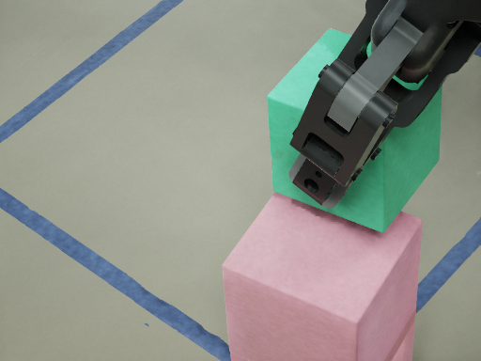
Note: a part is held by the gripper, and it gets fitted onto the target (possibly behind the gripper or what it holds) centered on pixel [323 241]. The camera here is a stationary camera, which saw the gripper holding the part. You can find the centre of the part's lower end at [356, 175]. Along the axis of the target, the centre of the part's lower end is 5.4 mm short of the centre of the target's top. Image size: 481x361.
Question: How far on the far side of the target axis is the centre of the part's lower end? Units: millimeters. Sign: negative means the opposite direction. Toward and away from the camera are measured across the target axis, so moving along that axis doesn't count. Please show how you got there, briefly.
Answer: Lower end at [356, 175], target at [323, 241]
Gap along the axis ≈ 5.4 mm
Pushed straight on, it lands at [356, 184]
Its miss has a component of 57.1 px farther from the camera
Scale that way ≈ 1.92 px/mm
Offset = 57.1 / 1.92 = 29.7 mm
=> +29.7

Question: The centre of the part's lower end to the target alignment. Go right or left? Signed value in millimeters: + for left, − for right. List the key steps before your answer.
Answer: Lower end at [356, 175], target at [323, 241]
Gap along the axis ≈ 5.4 mm
Pushed straight on, it lands at [356, 184]
Its miss has a component of 32.5 px right
Scale that way ≈ 2.54 px/mm
Offset = 32.5 / 2.54 = 12.8 mm
=> +12.8

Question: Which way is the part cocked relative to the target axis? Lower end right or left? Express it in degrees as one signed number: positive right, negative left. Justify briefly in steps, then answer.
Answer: Lower end at [356, 175]
10 mm back along its center line: [356, 157]
If it were straight, that would be at [357, 158]
The difference has a component of 0.7 px left
At about 2.55 px/mm, that's 0.7 / 2.55 = 0.3 mm
Its back end leans asin(0.3 / 10) = 2° that way, so its lower end points right
=> +2

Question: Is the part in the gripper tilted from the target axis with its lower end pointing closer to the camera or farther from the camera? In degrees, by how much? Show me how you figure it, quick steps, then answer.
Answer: Lower end at [356, 175]
10 mm back along its center line: [356, 157]
If it were straight, that would be at [357, 158]
The difference has a component of 1.6 px farther from the camera
At about 1.86 px/mm, that's 1.6 / 1.86 = 0.9 mm
Its back end leans asin(0.9 / 10) = 5° that way, so its lower end points closer to the camera
=> closer, 5°

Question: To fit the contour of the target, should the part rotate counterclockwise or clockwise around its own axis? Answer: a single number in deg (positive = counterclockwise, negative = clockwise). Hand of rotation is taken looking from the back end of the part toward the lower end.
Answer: +2

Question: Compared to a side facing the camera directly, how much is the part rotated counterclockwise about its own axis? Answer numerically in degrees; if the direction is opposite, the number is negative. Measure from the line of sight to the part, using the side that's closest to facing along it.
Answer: -29
